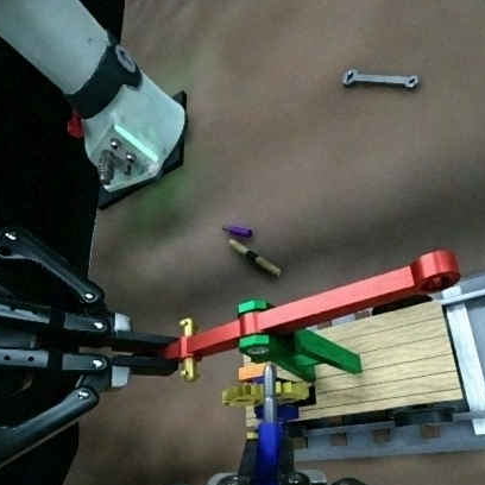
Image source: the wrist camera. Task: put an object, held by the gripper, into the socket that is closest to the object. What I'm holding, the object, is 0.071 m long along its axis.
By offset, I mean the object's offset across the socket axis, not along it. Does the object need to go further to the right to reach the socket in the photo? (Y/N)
N
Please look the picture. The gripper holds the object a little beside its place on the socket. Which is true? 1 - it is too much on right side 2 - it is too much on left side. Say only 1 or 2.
1
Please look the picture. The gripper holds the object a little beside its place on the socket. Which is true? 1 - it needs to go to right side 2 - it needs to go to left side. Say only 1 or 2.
2
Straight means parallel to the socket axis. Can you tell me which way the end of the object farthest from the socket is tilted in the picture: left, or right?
Left
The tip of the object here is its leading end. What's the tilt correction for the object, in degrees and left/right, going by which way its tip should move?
3° left
